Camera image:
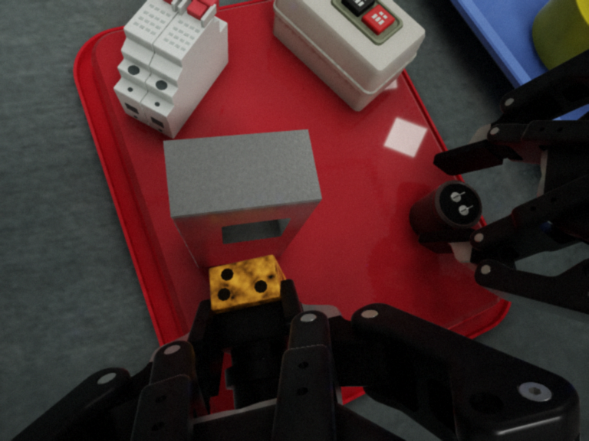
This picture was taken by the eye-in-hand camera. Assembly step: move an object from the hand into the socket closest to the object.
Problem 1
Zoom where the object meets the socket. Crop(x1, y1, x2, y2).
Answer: crop(130, 110, 410, 390)
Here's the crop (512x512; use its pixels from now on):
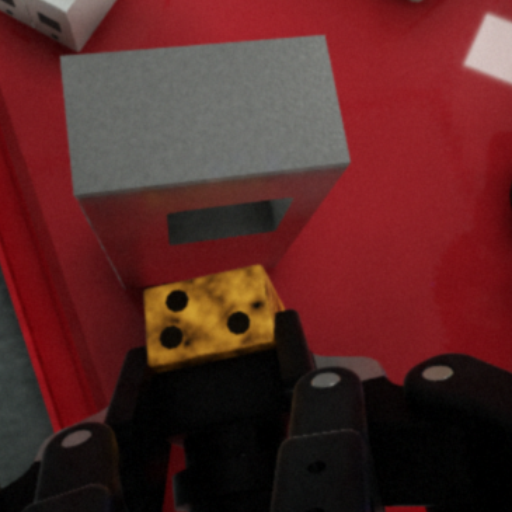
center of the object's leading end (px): (219, 298)
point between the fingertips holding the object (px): (221, 363)
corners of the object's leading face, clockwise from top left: (141, 288), (261, 261), (285, 307), (184, 329)
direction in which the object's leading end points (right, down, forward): [-0.17, -0.87, 0.47]
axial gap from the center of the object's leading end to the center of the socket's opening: 17 mm
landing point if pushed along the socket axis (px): (209, 230)

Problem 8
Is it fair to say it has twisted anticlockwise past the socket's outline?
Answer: Yes

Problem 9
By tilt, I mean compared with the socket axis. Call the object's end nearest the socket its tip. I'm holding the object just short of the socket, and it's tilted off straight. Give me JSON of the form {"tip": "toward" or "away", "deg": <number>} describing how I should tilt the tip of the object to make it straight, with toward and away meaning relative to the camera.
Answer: {"tip": "toward", "deg": 14.0}

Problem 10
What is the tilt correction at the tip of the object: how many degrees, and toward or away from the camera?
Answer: 14.0° toward the camera

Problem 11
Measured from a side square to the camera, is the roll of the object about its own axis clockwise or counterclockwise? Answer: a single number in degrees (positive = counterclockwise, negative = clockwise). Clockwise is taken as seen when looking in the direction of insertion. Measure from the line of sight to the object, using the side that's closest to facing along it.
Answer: 11.8

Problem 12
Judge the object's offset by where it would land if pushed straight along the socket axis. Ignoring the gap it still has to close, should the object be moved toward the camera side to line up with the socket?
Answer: Yes

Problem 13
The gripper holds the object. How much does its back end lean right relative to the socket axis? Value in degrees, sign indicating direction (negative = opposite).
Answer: -1.1
